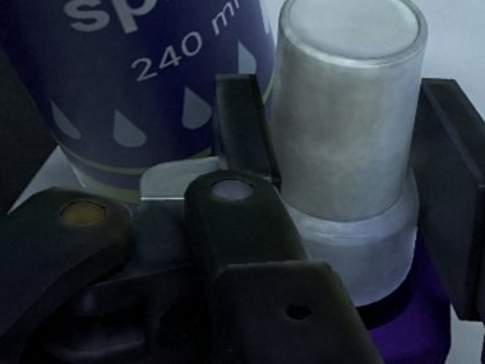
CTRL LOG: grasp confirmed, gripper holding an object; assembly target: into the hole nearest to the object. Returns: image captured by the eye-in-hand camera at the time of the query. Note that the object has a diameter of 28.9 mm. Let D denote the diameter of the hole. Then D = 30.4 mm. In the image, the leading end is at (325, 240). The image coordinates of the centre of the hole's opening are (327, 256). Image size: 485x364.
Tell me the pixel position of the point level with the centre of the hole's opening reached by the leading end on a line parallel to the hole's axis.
(323, 249)
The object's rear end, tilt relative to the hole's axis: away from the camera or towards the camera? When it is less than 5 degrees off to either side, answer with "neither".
neither
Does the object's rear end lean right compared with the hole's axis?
No
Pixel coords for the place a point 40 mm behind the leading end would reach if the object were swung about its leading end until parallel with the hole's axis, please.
(367, 59)
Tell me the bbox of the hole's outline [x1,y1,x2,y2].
[238, 191, 417, 332]
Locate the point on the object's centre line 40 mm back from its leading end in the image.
(349, 55)
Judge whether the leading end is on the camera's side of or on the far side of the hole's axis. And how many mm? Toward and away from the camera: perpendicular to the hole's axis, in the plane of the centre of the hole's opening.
Far side, 1.4 mm
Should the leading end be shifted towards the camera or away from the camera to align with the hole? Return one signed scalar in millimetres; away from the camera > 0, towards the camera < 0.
-1.4
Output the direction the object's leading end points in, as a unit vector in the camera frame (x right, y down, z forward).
[0.01, 0.83, 0.56]
